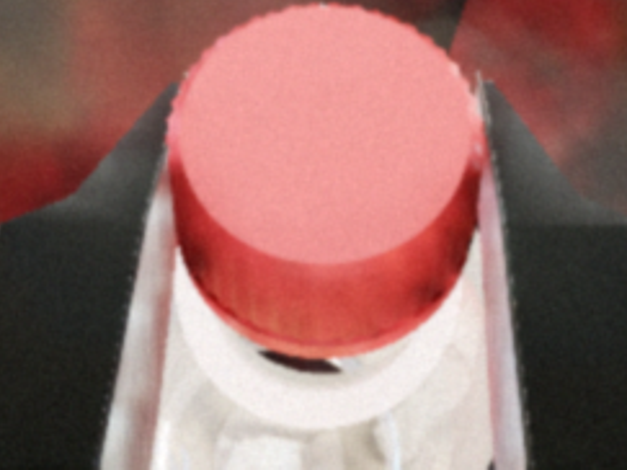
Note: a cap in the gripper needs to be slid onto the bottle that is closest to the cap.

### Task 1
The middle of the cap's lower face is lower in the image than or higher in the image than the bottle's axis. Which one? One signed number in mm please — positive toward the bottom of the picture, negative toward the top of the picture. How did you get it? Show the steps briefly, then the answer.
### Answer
Lower end at [324, 212], bottle at [318, 272]
Gap along the axis ≈ 16.8 mm
Pushed straight on, it lands at [317, 252]
Its miss has a component of 20.0 px toward the top of the picture
Scale that way ≈ 8.98 px/mm
Offset = 20.0 / 8.98 = 2.2 mm
So: -2.2
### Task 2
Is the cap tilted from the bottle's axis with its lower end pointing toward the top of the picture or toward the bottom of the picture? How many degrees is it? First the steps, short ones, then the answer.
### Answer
Lower end at [324, 212]
10 mm back along its center line: [324, 165]
If it were straight, that would be at [330, 185]
The difference has a component of 20.2 px toward the top of the picture
At about 10.12 px/mm, that's 20.2 / 10.12 = 2.0 mm
Its tail end leans asin(2.0 / 10) = 12° that way, so its lower end points toward the bottom of the picture
So: Down, 12 degrees
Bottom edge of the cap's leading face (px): [324, 359]
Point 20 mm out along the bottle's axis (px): [328, 226]
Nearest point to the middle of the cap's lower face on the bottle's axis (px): [326, 234]
